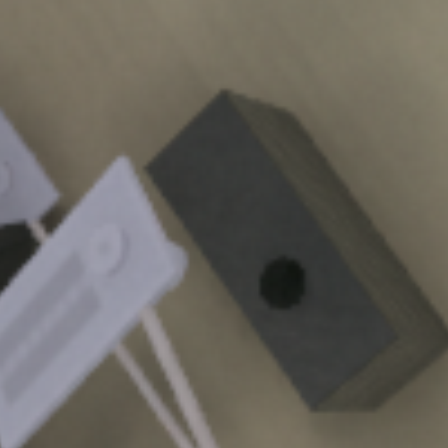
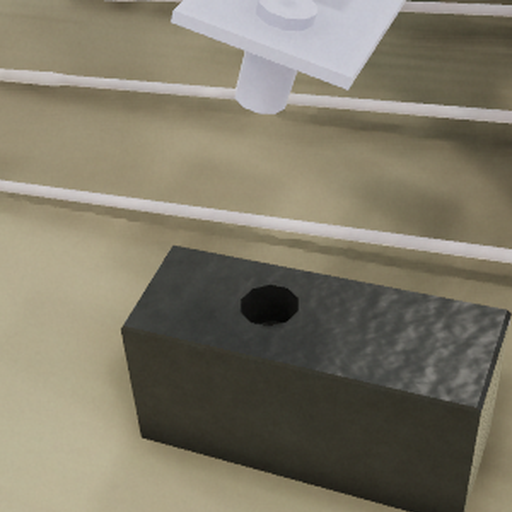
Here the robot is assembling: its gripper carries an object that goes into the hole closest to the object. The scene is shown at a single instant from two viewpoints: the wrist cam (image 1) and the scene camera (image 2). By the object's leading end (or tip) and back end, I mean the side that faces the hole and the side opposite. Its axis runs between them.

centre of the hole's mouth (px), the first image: (282, 283)
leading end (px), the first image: (170, 266)
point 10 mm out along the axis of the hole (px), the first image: (251, 279)
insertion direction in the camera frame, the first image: [0.47, -0.06, 0.88]
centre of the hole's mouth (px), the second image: (269, 305)
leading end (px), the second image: (260, 98)
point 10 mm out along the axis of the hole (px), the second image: (266, 250)
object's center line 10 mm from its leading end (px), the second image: (283, 19)
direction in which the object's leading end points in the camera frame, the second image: [-0.14, 0.67, 0.73]
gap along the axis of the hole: 33.2 mm
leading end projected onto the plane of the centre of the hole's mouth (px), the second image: (269, 306)
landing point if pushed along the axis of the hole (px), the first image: (283, 281)
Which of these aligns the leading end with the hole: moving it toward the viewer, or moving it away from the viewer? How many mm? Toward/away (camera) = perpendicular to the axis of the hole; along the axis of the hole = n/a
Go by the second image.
away, 0.3 mm
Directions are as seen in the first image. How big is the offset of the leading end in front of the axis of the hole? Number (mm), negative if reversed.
0.1
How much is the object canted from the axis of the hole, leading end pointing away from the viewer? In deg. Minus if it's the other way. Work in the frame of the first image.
-16
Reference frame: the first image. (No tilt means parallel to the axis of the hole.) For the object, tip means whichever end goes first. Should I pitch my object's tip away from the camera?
Yes.
